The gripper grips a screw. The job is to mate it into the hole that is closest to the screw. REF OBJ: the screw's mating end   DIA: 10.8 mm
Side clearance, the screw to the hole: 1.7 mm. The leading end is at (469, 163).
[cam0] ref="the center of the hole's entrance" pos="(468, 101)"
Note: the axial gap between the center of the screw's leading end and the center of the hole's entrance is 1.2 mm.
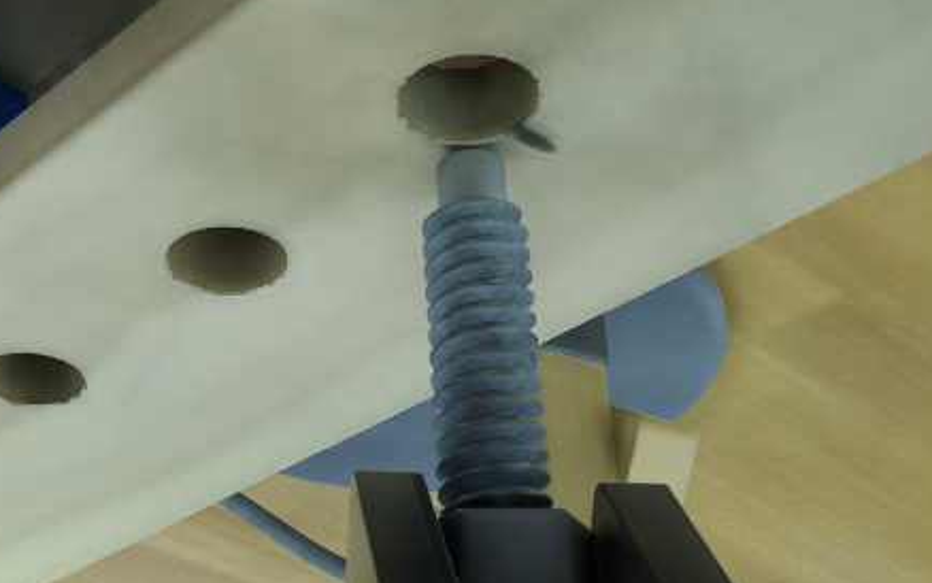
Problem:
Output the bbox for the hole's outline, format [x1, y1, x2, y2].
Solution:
[398, 56, 539, 143]
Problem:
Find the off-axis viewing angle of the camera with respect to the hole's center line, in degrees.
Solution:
52°
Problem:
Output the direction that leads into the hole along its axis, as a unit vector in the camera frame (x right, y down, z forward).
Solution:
[0.03, -0.84, 0.55]
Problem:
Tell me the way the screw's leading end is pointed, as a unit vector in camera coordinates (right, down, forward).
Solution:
[0.00, -0.90, 0.44]
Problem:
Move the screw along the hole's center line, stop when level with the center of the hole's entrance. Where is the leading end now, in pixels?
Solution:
(469, 154)
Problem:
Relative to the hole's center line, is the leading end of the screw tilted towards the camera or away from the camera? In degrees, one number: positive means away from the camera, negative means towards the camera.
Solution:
-7
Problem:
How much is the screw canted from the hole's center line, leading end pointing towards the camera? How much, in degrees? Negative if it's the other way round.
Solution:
7
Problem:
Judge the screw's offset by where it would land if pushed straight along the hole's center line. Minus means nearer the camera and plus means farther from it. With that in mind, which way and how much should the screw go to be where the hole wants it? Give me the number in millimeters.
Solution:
-9 mm
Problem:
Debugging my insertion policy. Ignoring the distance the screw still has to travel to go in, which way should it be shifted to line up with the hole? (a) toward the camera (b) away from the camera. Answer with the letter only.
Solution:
a
